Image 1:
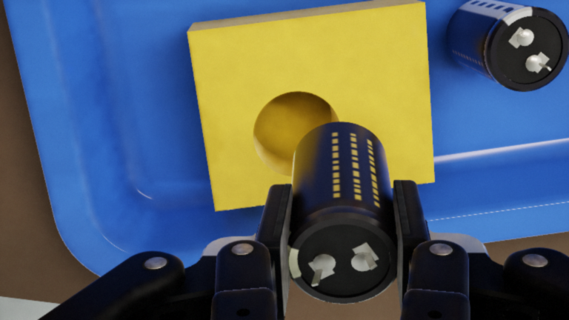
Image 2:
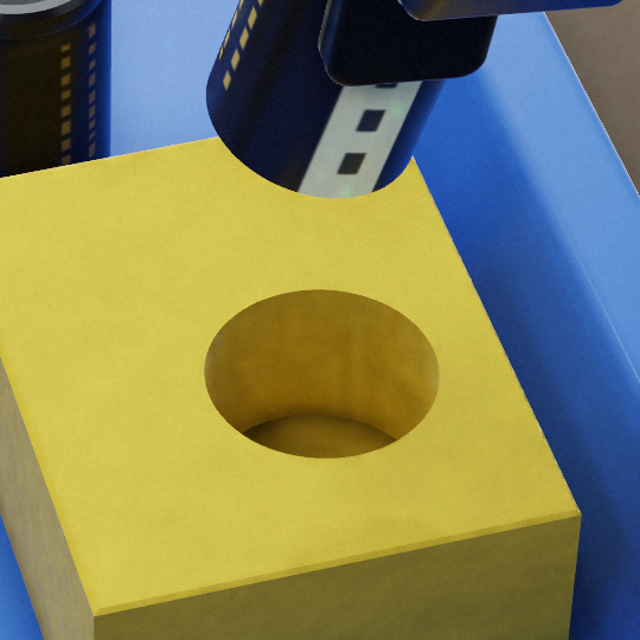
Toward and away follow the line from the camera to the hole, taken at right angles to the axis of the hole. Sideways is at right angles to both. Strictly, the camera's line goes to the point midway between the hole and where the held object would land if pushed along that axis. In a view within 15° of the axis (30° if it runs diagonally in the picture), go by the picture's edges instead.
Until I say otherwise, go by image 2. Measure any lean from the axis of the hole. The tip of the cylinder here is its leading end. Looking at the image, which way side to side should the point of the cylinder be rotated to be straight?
Right
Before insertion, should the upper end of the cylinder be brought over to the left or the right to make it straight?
left
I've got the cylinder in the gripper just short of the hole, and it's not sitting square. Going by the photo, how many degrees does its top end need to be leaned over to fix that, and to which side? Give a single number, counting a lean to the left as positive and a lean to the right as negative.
15°
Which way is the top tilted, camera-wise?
Toward the camera.
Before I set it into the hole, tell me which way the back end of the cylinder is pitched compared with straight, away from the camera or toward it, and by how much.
Toward the camera by 4°
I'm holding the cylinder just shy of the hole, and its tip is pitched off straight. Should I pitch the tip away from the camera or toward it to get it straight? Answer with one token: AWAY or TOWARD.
TOWARD
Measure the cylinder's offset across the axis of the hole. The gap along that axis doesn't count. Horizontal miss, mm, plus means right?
-3.3 mm
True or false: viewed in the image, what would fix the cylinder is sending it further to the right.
True
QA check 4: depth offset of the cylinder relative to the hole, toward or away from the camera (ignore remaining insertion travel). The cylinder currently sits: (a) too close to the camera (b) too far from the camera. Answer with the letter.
b
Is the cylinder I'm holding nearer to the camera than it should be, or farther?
It's farther than it should be.
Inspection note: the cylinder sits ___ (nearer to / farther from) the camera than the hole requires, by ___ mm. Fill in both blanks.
Farther from, 9.9 mm
